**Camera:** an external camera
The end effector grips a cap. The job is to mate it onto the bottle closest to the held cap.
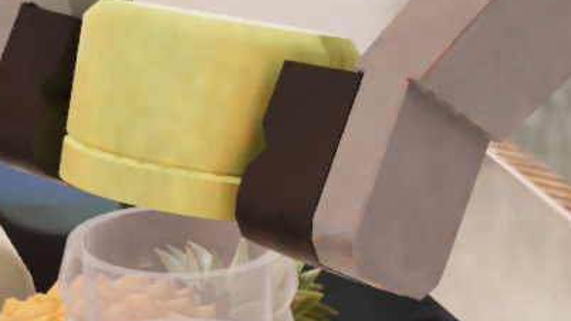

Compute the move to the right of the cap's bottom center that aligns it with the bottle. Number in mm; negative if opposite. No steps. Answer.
-2.4
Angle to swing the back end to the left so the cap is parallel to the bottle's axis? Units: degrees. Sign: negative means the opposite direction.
8.3
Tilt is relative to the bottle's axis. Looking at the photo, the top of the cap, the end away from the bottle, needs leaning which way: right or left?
left
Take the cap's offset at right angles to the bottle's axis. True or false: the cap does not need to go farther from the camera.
False
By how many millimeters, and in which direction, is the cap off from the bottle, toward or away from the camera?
2.0 mm toward the camera
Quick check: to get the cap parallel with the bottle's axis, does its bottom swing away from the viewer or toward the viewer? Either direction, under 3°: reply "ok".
Away
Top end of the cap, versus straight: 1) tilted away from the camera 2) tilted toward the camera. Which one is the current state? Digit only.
1
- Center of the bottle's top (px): x=179, y=238
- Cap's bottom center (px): x=201, y=191
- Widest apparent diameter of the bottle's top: 227 px
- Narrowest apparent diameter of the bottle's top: 77 px
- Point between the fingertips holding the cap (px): x=164, y=228
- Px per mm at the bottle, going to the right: 8.9
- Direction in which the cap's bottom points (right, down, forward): [-0.16, 0.98, 0.13]
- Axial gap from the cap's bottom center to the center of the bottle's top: 6.2 mm
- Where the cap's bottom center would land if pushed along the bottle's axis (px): x=201, y=244
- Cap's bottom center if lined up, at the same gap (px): x=179, y=186
